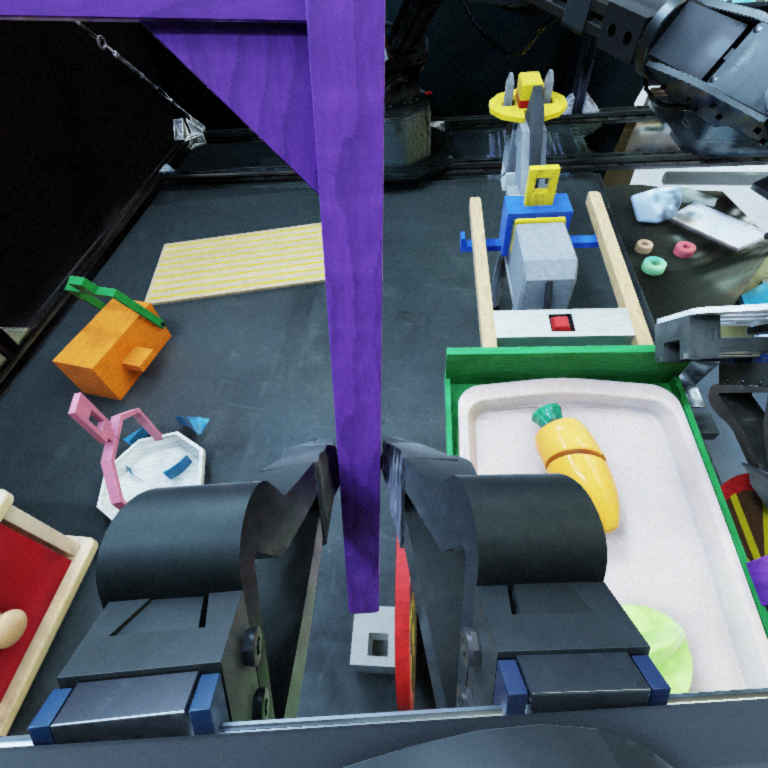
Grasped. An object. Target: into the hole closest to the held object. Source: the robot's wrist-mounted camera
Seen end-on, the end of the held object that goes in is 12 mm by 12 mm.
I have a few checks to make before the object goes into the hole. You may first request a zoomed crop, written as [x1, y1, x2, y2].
[290, 520, 480, 710]
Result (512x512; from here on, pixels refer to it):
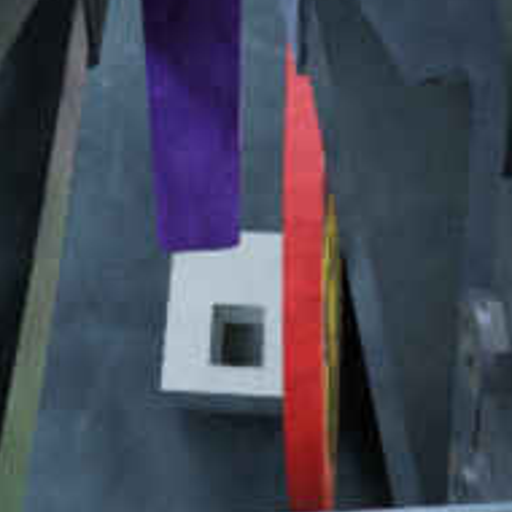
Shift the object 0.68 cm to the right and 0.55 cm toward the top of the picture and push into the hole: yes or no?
No. That move goes the wrong way. Swing the object's back end 5° to the left and 14° toward the bottom of the picture, pivoting on its leading end. Roll it 8° clockwise, as seen from its back end. Move the object 0.68 cm to the left and 0.55 cm toward the top of the picture. Then push it straight in.
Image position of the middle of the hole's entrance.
[237, 335]
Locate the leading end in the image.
[198, 222]
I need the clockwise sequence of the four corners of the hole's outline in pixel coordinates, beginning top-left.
[212, 303], [265, 306], [262, 368], [208, 365]
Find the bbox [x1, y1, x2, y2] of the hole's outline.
[208, 303, 265, 368]
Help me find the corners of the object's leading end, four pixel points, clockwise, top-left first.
[165, 192], [229, 188], [233, 253], [165, 257]
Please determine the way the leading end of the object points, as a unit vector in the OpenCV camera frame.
[-0.01, 0.80, 0.60]
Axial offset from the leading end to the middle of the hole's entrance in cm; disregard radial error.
Hard to tell from nearly end-on: about 11.50 to 15.00 cm. A side view would help.
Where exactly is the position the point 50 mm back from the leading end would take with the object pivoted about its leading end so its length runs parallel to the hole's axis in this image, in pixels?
[149, 120]
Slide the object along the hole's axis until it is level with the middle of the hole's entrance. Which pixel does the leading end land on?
[265, 361]
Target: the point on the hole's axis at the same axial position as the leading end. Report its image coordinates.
[156, 184]
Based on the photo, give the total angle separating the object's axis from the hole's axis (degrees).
15°
